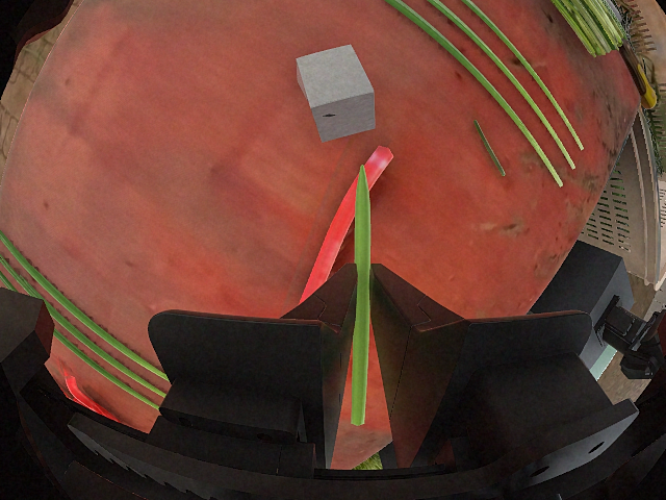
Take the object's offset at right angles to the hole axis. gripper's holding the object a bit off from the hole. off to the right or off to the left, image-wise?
to the right
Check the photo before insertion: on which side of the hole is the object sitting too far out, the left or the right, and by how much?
The right, 7.1 mm
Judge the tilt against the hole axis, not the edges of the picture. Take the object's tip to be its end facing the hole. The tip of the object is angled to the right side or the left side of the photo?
It is angled to the right side.
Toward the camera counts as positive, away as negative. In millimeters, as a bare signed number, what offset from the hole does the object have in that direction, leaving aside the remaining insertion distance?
-8.8
